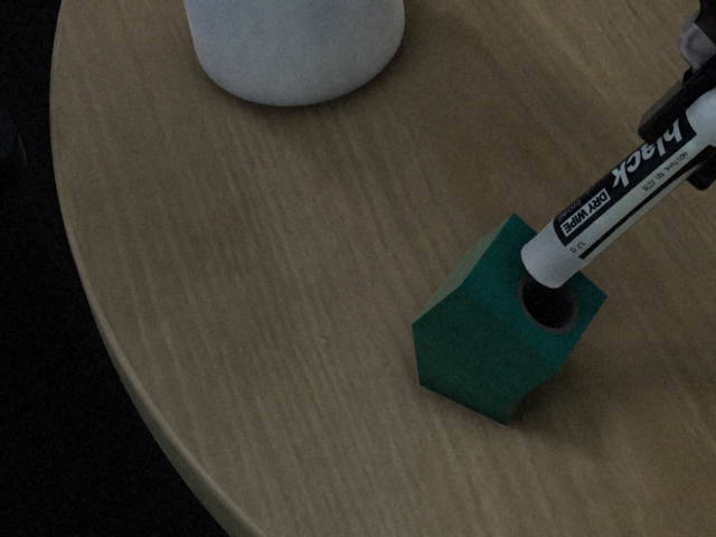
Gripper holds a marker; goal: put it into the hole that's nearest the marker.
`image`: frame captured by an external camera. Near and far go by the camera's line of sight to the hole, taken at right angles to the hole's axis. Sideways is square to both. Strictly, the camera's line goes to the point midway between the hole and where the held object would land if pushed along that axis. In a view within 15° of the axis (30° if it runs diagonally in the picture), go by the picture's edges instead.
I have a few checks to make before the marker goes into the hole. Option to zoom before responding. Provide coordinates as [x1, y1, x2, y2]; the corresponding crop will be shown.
[410, 110, 660, 360]
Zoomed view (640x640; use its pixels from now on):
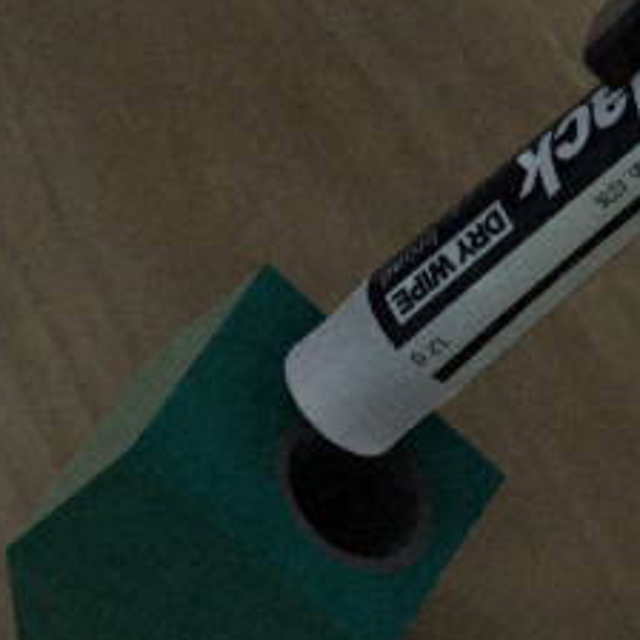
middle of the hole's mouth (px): [353, 491]
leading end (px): [336, 401]
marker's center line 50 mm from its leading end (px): [586, 186]
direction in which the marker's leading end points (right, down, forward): [-0.58, 0.55, 0.60]
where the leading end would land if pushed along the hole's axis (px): [318, 414]

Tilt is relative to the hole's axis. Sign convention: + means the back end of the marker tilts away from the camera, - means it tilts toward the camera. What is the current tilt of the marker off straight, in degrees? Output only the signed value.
+17

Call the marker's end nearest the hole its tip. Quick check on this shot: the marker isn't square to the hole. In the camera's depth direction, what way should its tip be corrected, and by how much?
Away from the camera, 17°

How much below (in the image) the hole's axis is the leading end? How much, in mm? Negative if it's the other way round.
-11

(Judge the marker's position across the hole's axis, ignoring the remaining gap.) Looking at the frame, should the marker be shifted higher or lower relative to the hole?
Lower

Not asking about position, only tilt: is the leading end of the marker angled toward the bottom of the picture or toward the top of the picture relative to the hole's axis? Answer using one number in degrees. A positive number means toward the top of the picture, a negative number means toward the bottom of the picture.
-3

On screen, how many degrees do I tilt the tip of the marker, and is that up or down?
3°, up
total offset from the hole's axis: 11 mm
